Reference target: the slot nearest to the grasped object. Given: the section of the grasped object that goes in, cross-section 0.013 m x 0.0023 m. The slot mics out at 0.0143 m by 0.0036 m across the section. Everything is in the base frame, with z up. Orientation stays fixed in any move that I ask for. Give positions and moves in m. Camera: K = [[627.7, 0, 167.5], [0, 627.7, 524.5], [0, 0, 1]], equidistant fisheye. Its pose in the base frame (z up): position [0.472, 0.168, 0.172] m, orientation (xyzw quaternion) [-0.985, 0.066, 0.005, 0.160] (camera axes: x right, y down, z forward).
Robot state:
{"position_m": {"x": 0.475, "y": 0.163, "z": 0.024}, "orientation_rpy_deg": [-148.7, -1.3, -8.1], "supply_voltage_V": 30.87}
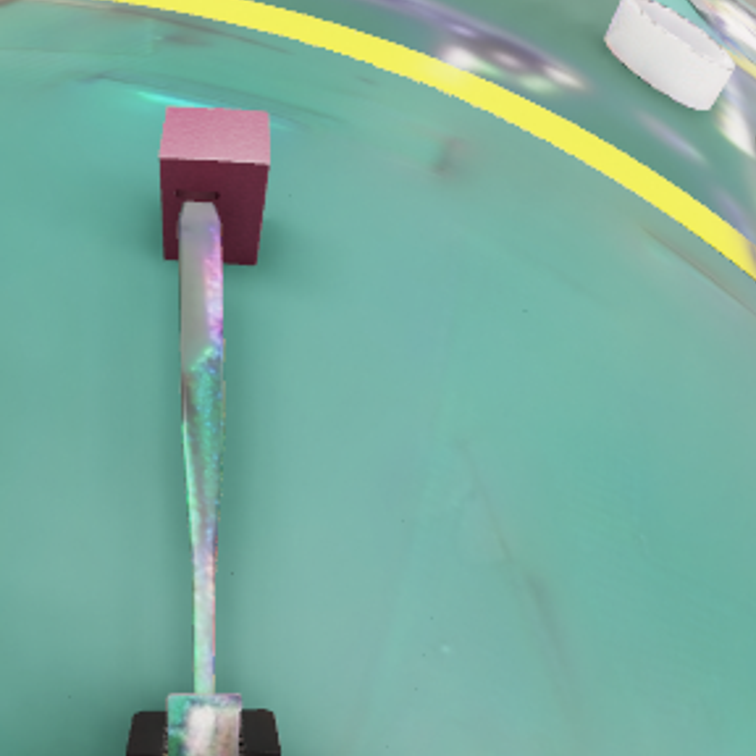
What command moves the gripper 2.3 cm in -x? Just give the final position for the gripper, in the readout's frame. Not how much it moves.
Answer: {"x": 0.452, "y": 0.163, "z": 0.024}
